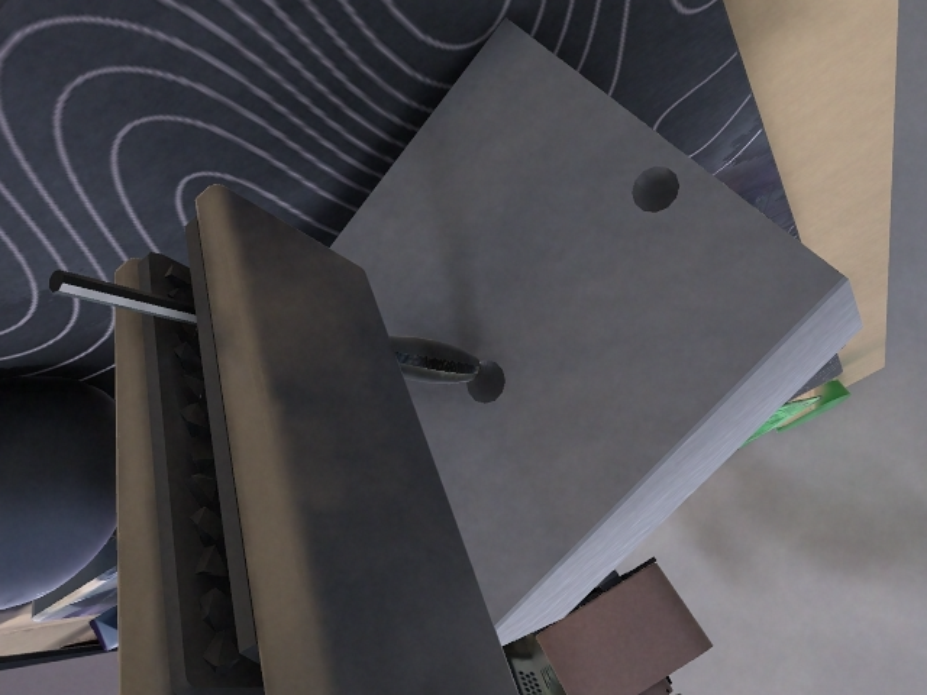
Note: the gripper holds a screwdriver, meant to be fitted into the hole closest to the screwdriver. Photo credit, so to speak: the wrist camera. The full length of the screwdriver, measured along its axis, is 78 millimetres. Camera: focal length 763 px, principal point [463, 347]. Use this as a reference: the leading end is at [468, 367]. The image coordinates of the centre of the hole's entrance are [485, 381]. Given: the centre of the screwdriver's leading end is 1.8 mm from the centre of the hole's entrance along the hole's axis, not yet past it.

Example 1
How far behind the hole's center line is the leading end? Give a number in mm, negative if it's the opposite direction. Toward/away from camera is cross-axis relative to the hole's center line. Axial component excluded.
3.0
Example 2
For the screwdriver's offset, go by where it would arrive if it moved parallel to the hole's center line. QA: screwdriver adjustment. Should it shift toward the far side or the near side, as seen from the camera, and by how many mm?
Near side, 3.0 mm
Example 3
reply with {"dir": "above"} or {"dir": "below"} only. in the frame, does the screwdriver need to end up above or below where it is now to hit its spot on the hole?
{"dir": "below"}
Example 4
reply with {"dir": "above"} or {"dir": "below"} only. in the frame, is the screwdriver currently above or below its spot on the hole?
{"dir": "above"}
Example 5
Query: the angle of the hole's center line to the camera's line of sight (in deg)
28.6°
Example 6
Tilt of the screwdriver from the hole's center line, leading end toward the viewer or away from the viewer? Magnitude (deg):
Away, 0.5°
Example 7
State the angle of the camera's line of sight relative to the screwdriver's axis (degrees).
29.6°
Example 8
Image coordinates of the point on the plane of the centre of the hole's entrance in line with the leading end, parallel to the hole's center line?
[473, 368]
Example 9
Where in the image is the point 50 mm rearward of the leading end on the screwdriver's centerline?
[272, 330]
